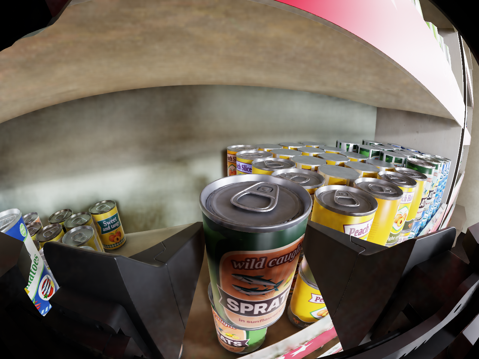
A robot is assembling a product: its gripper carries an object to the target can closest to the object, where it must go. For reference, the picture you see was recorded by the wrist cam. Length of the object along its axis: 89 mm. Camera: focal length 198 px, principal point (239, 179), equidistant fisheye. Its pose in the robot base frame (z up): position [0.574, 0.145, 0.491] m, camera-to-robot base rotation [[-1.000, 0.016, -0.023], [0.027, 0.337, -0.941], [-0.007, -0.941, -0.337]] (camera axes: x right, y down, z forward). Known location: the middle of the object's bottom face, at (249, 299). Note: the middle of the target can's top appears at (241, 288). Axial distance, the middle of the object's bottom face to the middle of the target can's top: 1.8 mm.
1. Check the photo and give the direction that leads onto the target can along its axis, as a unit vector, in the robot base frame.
[0.00, 0.00, -1.00]
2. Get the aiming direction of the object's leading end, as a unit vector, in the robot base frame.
[0.01, -0.05, -1.00]
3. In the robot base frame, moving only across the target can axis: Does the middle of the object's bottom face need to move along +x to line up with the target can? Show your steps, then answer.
Move right ≈ -6.3 mm, along [-1.00, 0.06, 0.00]
Move to the far side ≈ 13.1 mm, along [-0.06, -1.00, 0.00]
x: -6.3 × -1.0 + 13.1 × -0.06 = 5.5 mm
Answer: Yes
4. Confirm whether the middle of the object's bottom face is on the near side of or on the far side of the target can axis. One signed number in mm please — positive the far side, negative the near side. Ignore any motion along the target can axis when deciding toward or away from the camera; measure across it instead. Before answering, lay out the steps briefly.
Leading end at (249, 299), target can at (241, 288)
Gap along the axis ≈ 1.8 mm
Pushed straight on, it lands at (249, 301)
Its miss has a component of 12.9 px to the near side
Scale that way ≈ 0.99 px/mm
Offset = 12.9 / 0.99 = 13.0 mm
Answer: -13.0
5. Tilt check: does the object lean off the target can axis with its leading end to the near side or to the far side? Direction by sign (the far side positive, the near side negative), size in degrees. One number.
3
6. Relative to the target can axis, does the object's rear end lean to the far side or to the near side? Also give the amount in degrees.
Near side, 3°
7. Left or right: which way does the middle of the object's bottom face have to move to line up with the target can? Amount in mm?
Left, 6.3 mm
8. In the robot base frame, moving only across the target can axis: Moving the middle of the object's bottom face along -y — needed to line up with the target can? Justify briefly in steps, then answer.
Move right ≈ -6.3 mm, along [-1.00, 0.06, 0.00]
Move to the far side ≈ 13.1 mm, along [-0.06, -1.00, 0.00]
y: -6.3 × 0.06 + 13.1 × -1.0 = -13.5 mm
Answer: Yes
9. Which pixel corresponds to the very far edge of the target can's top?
(242, 265)
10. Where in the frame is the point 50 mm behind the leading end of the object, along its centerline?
(252, 253)
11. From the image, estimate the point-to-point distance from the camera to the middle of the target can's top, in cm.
16.4 cm
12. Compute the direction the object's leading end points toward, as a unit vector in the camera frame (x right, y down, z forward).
[0.00, 0.92, 0.38]
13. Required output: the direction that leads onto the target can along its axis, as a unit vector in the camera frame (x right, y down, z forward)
[0.01, 0.94, 0.34]
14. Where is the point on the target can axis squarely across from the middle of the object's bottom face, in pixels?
(241, 286)
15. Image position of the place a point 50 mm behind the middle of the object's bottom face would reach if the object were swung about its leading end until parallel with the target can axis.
(251, 250)
